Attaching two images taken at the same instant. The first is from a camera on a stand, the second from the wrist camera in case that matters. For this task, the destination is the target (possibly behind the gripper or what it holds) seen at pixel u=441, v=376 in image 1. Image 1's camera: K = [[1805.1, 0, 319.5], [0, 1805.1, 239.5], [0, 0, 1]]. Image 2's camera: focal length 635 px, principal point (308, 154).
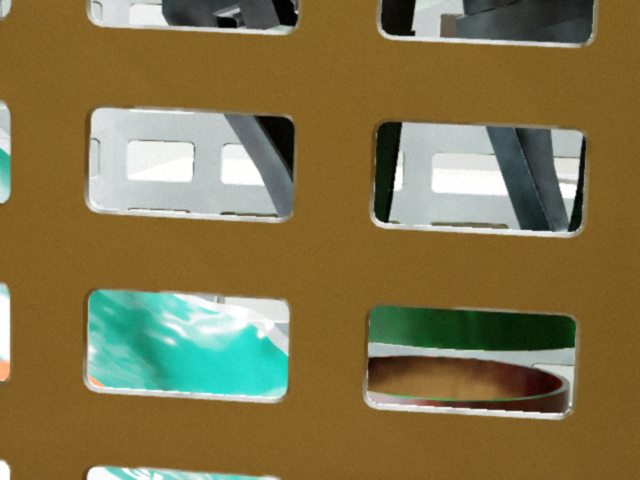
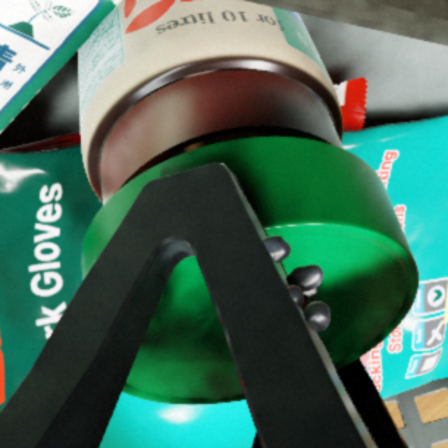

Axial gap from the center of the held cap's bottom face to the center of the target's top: 10.6 mm
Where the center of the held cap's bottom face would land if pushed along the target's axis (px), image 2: (234, 209)
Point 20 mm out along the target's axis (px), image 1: (445, 290)
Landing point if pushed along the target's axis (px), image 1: (454, 375)
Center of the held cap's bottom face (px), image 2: (243, 245)
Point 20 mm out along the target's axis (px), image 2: (255, 290)
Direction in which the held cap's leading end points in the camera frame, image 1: [-0.03, 1.00, 0.08]

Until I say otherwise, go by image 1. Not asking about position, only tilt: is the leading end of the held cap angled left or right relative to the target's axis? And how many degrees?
0°

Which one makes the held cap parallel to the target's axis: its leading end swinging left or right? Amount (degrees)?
0°

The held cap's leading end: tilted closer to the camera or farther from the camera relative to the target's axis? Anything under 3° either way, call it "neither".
neither

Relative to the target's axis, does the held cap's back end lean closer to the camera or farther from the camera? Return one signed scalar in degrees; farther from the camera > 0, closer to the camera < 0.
1
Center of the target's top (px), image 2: (236, 217)
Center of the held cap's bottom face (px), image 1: (456, 330)

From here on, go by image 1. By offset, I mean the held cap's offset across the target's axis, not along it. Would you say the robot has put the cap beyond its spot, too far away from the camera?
Yes

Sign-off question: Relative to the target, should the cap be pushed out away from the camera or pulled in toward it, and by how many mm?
In toward the camera, 1.6 mm

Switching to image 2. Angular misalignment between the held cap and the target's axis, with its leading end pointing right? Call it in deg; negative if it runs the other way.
1
